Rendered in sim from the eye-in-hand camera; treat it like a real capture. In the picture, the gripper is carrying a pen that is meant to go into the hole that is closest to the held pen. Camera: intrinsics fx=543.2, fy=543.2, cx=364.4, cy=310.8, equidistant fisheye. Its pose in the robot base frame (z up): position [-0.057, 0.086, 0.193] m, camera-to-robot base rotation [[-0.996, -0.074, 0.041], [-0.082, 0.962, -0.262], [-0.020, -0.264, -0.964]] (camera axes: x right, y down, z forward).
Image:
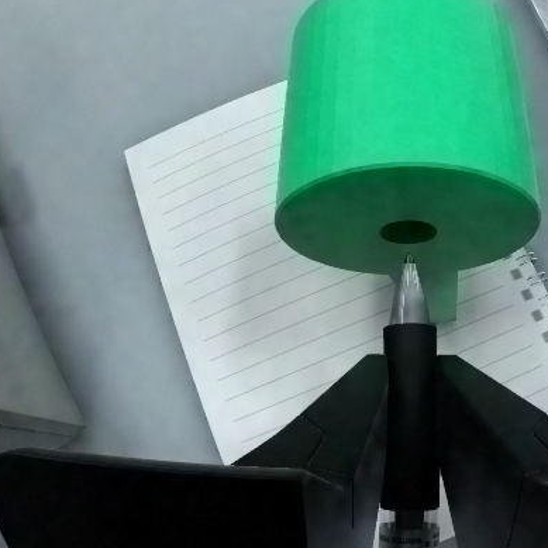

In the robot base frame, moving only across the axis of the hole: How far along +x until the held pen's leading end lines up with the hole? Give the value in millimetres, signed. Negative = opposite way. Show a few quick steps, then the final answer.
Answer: Move right ≈ -0.2 mm, along [-1.00, -0.07, 0.06]
Move to the far side ≈ -4.6 mm, along [-0.06, 0.00, -1.00]
x: -0.2 × -1.0 + -4.6 × -0.06 = 0.5 mm
Final answer: 0.5

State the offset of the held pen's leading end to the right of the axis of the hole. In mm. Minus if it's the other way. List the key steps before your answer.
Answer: Leading end at (409, 252), hole at (408, 232)
Gap along the axis ≈ 2.7 mm
Pushed straight in, it lands at (409, 241)
Its miss has a component of 0.8 px right
Scale that way ≈ 4.69 px/mm
Offset = 0.8 / 4.69 = 0.2 mm
Final answer: 0.2

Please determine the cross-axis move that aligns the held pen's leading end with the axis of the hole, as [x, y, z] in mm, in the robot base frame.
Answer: [0.4, 0.0, 4.5]

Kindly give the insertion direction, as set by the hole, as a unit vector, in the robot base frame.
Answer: [0.07, -1.00, 0.00]

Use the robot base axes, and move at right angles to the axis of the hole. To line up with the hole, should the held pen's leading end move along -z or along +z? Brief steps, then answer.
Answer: Move right ≈ -0.2 mm, along [-1.00, -0.07, 0.06]
Move to the far side ≈ -4.6 mm, along [-0.06, 0.00, -1.00]
z: -0.2 × 0.06 + -4.6 × -1.0 = 4.6 mm
Final answer: +z

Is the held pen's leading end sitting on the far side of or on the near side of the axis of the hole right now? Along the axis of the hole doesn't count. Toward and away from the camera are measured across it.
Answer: Far side

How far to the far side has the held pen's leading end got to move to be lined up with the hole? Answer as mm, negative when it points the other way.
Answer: -4.6

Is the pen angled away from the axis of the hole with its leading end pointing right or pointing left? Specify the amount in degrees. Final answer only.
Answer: 0°

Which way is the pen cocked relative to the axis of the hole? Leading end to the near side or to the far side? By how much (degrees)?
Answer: Near side, 1°

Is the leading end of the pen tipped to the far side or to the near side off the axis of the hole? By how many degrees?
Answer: Near side, 1°

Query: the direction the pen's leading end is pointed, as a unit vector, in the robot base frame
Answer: [0.07, -1.00, 0.02]

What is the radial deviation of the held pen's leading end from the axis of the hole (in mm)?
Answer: 4.6 mm
